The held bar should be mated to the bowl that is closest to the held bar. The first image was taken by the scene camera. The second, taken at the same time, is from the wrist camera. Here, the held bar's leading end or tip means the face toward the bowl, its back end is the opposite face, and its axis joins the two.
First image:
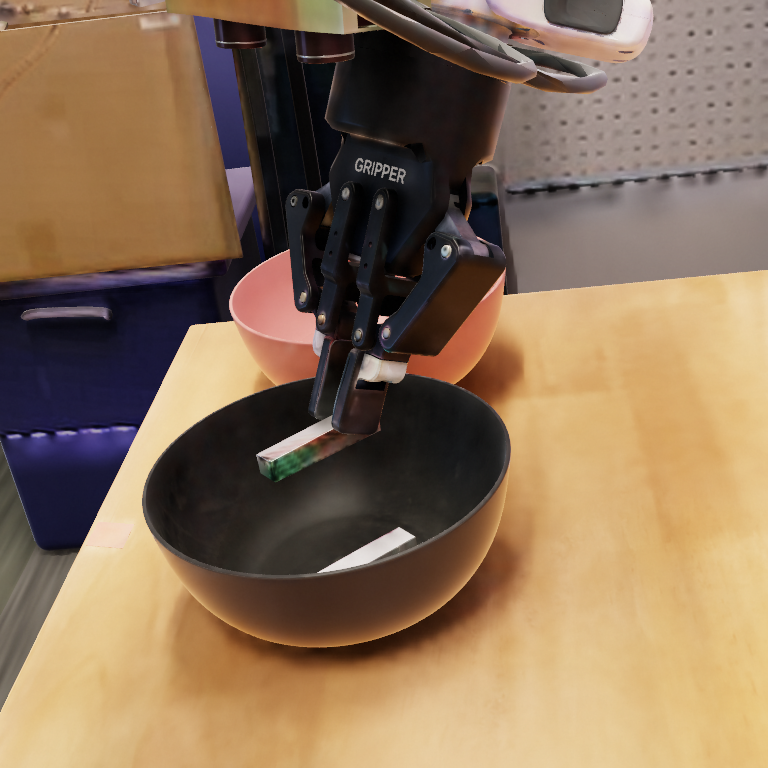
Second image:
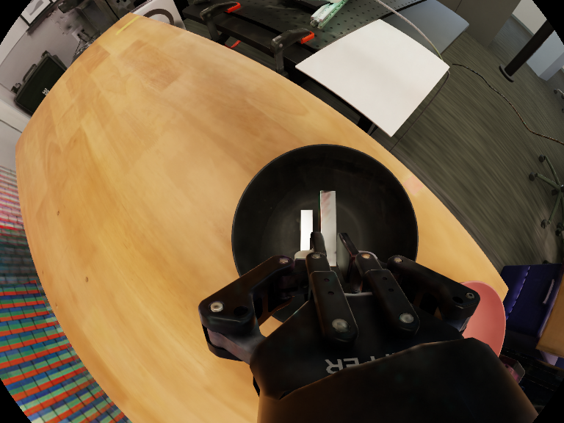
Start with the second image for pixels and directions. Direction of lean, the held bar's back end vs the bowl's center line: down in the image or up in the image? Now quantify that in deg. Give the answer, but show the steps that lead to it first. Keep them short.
Leading end at x=325, y=229
10 mm back along its center line: x=328, y=227
If it were straight, that would be at x=327, y=227
The difference has a component of 0.2 px down in the image
At about 1.31 px/mm, that's 0.2 / 1.31 = 0.2 mm
Its back end leans asin(0.2 / 10) = 1° that way, so its leading end points up in the image
=> 1° down

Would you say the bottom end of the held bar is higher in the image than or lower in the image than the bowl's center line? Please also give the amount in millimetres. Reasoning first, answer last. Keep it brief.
Leading end at x=325, y=229, bowl at x=331, y=235
Gap along the axis ≈ 9.5 mm
Pushed straight in, it lands at x=324, y=230
Its miss has a component of 5.1 px up in the image
Scale that way ≈ 1.18 px/mm
Offset = 5.1 / 1.18 = 4.3 mm
=> 4.3 mm higher

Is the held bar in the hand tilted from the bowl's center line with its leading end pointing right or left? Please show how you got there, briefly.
Leading end at x=325, y=229
10 mm back along its center line: x=328, y=227
If it were straight, that would be at x=327, y=227
The difference has a component of 0.4 px right
At about 1.29 px/mm, that's 0.4 / 1.29 = 0.3 mm
Its back end leans asin(0.3 / 10) = 2° that way, so its leading end points left
=> Left
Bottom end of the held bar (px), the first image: x=321, y=451
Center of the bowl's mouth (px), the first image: x=325, y=460
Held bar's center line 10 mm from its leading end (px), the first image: x=318, y=432
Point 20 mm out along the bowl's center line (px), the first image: x=318, y=423
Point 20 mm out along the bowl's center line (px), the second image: x=335, y=233
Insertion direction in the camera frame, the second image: [0.05, 0.19, 0.98]
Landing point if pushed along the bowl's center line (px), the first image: x=325, y=469

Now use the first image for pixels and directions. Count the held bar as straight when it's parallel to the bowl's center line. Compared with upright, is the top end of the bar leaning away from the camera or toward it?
away

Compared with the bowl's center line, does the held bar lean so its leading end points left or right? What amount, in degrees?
0°

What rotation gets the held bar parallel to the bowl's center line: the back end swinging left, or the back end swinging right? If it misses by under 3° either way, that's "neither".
neither
